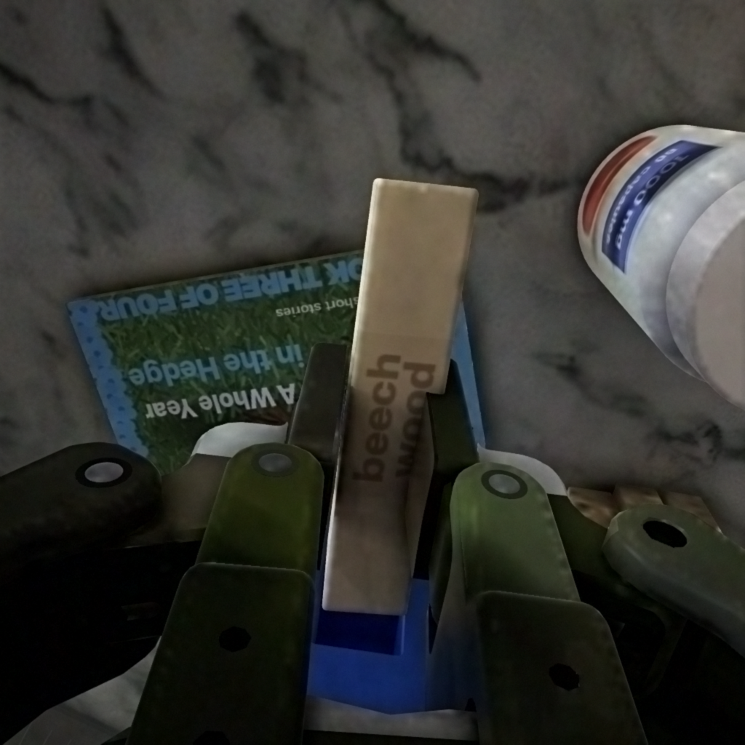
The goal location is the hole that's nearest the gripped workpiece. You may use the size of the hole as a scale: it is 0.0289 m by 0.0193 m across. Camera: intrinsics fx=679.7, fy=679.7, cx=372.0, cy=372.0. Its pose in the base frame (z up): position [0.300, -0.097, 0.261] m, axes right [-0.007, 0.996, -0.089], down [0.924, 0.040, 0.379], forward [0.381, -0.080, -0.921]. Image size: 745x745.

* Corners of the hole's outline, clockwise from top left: (326, 550), (408, 562), (403, 657), (305, 642)

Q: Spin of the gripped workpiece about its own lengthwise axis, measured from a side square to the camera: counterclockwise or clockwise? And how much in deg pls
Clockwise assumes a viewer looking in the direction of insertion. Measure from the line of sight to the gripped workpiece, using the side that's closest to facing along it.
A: 4° counterclockwise
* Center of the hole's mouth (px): (361, 598)

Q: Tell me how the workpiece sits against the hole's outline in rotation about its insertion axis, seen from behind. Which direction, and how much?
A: Counterclockwise, 5 degrees
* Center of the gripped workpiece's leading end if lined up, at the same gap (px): (368, 547)

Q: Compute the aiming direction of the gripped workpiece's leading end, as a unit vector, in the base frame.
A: [0.99, -0.08, 0.12]
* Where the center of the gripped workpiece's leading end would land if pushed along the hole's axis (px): (356, 628)

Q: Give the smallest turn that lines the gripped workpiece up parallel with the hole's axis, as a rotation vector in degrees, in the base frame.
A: [1, 7, -1]

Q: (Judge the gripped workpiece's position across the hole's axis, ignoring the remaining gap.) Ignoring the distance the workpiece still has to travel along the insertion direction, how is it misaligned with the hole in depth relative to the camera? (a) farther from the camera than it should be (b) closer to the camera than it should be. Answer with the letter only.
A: b
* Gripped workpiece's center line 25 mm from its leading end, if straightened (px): (379, 464)

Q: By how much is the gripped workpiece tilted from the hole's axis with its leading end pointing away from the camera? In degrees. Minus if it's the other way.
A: -7

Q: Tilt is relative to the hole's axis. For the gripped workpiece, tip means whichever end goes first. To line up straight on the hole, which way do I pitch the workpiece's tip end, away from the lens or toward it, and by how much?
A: Away from the lens, 7°
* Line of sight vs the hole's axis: 49°
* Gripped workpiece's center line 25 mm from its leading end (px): (377, 457)

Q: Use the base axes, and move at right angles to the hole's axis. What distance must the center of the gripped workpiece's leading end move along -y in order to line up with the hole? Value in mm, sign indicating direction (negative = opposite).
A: 0
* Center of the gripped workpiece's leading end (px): (363, 575)
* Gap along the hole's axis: 13 mm

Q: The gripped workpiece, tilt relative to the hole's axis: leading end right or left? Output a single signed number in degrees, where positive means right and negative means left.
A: 1

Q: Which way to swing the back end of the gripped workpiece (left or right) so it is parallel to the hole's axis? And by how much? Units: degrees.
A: 1° right
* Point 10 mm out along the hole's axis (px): (366, 561)
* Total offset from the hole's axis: 9 mm
